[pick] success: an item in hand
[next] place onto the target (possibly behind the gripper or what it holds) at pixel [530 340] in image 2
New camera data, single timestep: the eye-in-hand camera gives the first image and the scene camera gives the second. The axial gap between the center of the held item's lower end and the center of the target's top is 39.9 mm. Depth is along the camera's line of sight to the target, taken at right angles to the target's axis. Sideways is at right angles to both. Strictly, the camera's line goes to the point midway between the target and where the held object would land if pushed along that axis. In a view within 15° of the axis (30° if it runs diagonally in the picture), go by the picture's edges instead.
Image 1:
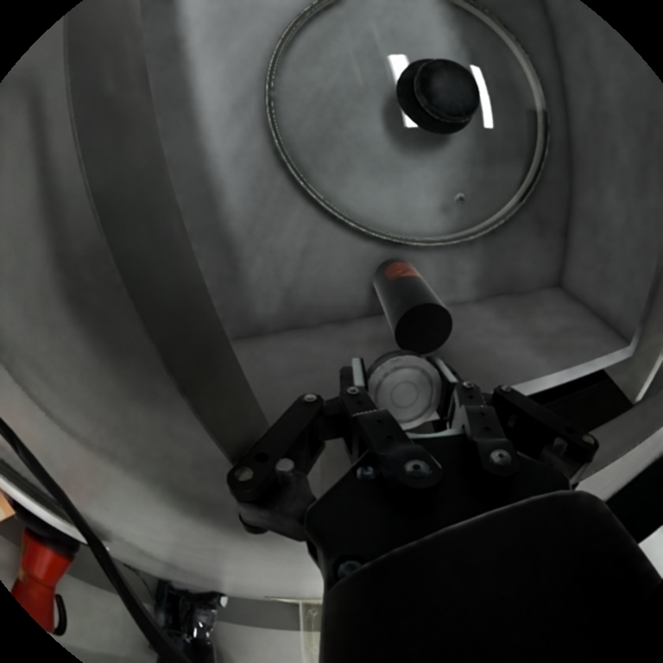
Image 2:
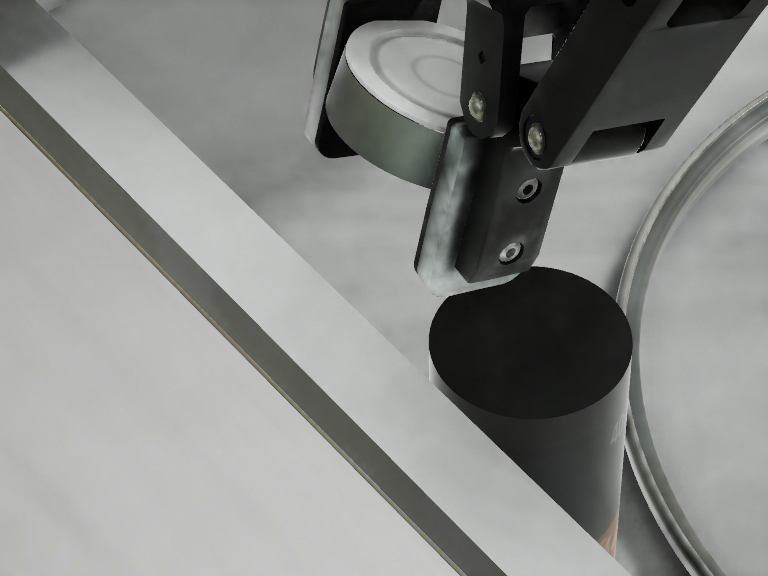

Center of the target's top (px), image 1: (424, 330)
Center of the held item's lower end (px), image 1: (399, 386)
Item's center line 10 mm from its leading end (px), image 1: (403, 392)
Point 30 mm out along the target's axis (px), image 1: (439, 359)
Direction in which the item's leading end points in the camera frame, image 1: [0.01, -0.17, 0.99]
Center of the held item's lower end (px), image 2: (427, 133)
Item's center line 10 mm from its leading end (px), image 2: (444, 89)
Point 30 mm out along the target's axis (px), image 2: (534, 234)
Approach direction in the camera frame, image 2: [0.02, 0.68, 0.74]
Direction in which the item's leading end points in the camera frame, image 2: [-0.31, 0.79, 0.53]
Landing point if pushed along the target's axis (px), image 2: (429, 276)
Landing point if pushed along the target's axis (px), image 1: (386, 343)

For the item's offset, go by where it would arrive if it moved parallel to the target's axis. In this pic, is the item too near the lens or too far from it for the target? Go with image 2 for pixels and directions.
Too far

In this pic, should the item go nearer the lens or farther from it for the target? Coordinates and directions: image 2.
Nearer

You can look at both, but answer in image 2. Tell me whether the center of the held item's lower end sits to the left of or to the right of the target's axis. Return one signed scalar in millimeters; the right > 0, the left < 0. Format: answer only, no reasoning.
-20

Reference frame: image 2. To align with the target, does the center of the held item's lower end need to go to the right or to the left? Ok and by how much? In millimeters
20 mm right

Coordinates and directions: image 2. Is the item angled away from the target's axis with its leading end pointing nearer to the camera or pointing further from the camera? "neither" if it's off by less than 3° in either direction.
Nearer

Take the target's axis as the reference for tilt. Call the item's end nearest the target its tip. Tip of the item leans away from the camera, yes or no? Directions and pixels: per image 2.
No

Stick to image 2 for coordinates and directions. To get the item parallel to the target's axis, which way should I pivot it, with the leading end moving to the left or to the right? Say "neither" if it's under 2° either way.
Right

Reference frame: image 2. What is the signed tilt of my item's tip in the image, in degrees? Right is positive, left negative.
-19°

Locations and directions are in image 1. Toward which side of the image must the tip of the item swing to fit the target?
Right

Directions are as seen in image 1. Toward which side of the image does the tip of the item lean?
Left
